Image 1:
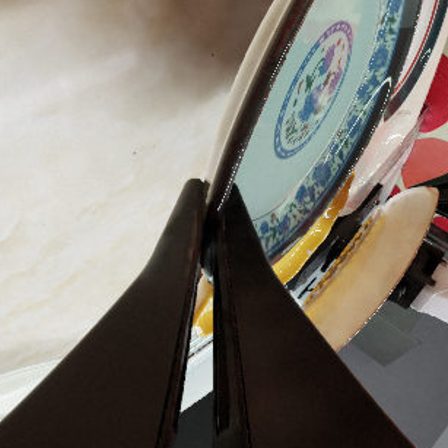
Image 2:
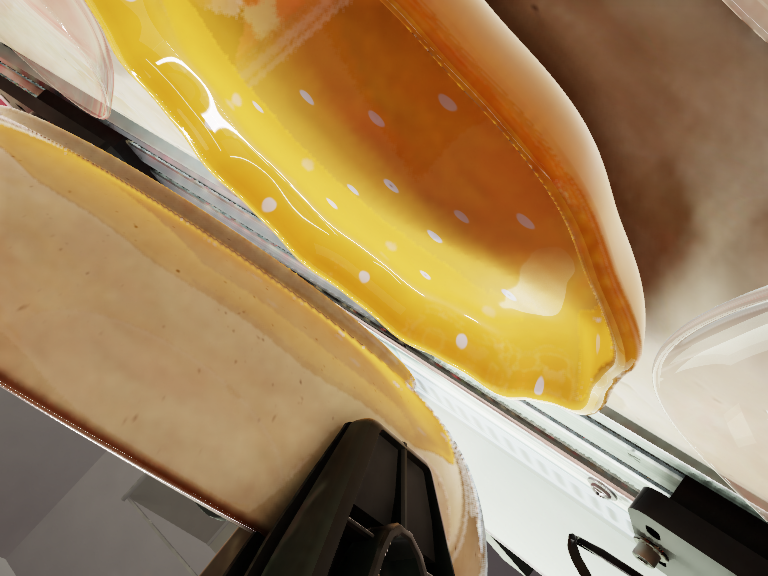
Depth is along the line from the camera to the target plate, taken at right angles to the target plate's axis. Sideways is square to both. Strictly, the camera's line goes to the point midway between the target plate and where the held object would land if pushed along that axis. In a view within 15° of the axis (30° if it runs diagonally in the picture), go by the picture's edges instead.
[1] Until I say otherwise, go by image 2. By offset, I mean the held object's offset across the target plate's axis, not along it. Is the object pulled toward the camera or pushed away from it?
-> pulled
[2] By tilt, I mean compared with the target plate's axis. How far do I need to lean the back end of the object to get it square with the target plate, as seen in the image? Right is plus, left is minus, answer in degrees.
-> -10°
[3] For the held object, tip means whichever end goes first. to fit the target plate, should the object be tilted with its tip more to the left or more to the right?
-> right
